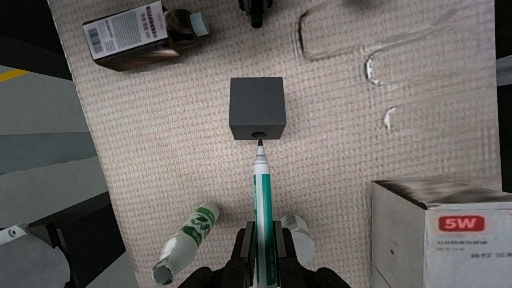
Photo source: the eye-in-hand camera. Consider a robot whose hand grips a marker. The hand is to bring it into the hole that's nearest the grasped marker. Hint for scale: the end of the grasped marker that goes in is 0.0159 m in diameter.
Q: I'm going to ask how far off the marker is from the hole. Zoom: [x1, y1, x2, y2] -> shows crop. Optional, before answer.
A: [200, 100, 300, 200]
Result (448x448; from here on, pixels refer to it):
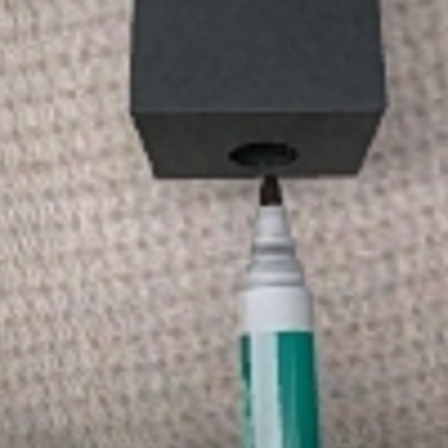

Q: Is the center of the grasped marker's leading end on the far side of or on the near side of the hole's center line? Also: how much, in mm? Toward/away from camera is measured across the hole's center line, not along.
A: Unclear from this view: somewhere between 17.0 mm to the near side and 4.0 mm to the near side. I'd look again from closer, or from another side.

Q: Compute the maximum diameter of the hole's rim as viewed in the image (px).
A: 69 px

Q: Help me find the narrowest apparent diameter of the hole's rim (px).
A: 26 px

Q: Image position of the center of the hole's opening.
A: [263, 155]

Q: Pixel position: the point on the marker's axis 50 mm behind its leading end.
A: [280, 405]

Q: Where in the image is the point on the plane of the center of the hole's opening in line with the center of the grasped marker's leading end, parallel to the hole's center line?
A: [268, 144]

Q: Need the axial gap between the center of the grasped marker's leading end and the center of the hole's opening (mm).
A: 7.1 mm

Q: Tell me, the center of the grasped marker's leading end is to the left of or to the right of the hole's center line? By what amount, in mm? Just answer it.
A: right, 1.2 mm

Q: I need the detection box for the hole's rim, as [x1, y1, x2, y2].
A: [229, 142, 298, 168]

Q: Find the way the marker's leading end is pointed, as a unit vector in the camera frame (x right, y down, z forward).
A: [-0.04, -0.96, 0.29]

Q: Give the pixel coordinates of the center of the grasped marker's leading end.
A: [269, 174]
